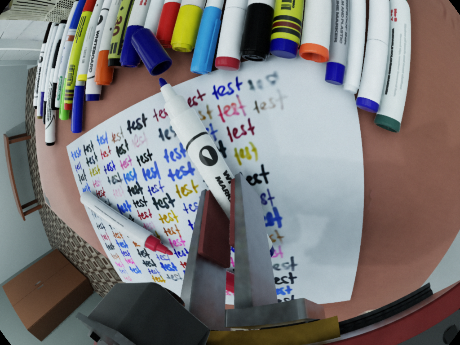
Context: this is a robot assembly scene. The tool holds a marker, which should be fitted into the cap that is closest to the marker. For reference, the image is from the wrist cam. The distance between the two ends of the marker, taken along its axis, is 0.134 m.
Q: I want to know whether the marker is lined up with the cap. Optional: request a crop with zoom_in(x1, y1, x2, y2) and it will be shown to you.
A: zoom_in(90, 40, 190, 140)
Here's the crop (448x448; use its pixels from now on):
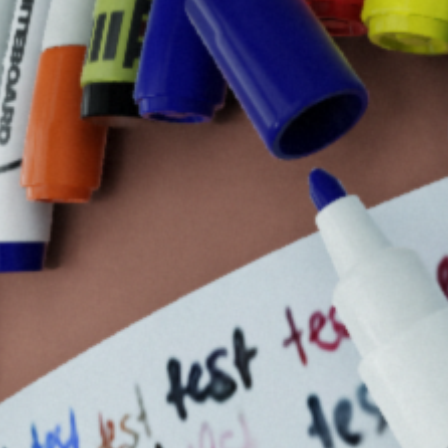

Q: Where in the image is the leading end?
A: (313, 168)

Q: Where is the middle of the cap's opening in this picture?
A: (320, 124)

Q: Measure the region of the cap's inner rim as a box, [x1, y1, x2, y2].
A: [278, 93, 362, 155]

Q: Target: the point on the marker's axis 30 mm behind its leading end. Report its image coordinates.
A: (422, 357)

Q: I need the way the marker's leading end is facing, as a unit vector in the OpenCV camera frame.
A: [-0.49, -0.84, -0.23]

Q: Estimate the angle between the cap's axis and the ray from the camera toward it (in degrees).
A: 63°

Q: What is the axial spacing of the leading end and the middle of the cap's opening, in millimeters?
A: 9.3 mm

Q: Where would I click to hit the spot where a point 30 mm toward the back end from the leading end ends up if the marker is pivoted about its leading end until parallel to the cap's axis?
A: (429, 350)

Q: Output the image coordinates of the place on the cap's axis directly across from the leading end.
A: (351, 172)

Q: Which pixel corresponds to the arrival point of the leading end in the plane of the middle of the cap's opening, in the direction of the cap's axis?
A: (281, 118)

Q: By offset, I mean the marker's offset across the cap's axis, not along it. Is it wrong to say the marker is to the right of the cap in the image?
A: Yes

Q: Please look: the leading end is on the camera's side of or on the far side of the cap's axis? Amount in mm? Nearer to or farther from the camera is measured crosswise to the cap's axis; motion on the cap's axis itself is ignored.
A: Camera's side, 8.6 mm

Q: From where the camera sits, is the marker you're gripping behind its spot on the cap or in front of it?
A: In front

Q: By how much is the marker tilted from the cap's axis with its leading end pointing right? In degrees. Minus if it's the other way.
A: 2

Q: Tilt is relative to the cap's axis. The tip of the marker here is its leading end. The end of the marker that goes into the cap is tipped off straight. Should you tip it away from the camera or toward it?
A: away

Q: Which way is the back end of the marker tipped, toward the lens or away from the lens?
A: Away from the lens

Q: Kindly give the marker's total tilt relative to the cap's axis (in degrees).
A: 4°
